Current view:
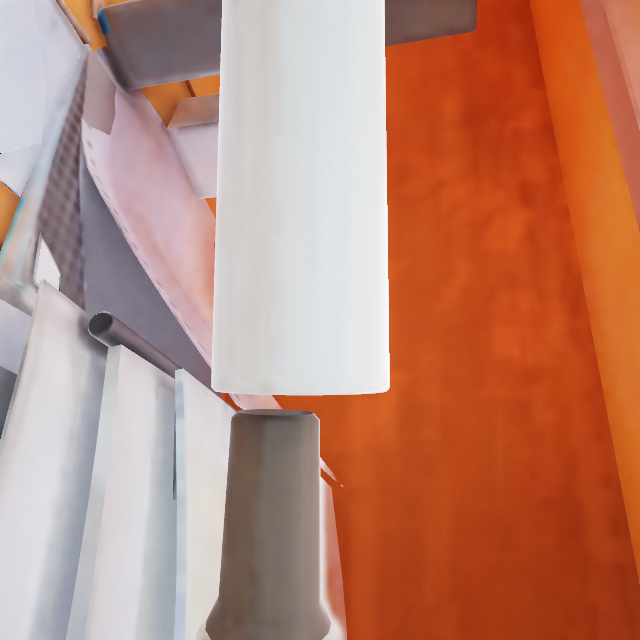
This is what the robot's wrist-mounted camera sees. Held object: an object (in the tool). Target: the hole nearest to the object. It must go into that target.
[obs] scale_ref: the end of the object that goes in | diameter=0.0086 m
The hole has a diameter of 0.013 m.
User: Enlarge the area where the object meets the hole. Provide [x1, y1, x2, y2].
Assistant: [150, 280, 510, 640]
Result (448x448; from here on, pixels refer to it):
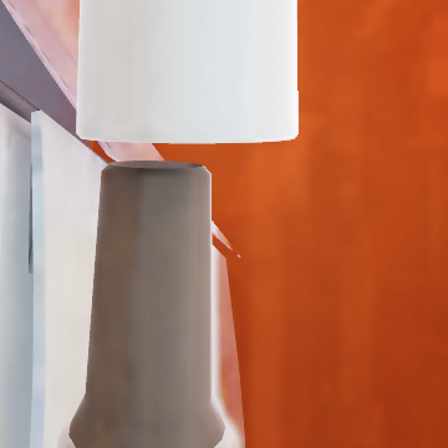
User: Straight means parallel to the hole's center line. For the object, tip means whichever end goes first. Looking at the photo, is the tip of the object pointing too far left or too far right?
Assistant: It's pointing too far right.
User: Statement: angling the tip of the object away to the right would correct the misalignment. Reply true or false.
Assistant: false
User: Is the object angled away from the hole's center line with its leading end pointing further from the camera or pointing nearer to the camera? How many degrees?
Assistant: 0 degrees
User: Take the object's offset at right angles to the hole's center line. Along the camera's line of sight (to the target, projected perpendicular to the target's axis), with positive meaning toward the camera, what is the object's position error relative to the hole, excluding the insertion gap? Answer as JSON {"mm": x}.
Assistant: {"mm": -4.5}
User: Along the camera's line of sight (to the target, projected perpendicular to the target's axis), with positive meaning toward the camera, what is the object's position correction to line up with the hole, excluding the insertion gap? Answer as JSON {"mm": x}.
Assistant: {"mm": 4.5}
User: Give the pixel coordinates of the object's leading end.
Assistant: (156, 164)
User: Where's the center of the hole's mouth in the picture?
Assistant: (188, 136)
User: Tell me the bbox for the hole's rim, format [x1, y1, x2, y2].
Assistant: [91, 132, 282, 140]
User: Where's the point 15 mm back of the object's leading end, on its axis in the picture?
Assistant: (149, 372)
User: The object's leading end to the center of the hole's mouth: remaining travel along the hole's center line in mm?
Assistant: 2.3 mm
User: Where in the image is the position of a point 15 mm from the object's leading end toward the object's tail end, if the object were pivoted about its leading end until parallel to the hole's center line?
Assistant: (156, 372)
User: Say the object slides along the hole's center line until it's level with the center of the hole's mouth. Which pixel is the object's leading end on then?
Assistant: (156, 133)
